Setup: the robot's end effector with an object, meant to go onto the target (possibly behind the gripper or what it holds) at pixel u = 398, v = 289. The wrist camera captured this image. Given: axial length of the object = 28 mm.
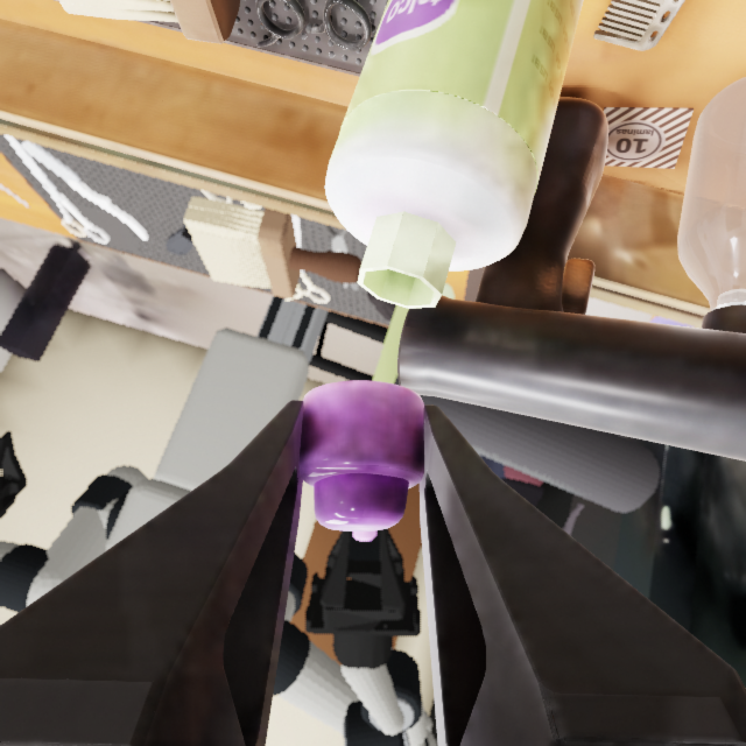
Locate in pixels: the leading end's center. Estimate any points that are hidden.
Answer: (363, 401)
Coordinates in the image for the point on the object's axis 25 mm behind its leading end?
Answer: (360, 514)
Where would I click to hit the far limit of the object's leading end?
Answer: (359, 420)
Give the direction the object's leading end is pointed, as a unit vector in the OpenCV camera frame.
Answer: [0.01, -0.92, 0.39]
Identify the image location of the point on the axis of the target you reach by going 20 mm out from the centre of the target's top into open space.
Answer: (375, 362)
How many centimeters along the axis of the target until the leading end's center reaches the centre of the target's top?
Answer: 3.08 cm
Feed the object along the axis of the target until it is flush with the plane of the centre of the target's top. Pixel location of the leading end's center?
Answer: (400, 281)
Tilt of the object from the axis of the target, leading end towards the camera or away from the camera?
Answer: Away
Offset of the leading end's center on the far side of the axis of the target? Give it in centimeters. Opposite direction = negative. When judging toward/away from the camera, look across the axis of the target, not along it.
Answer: -0.44
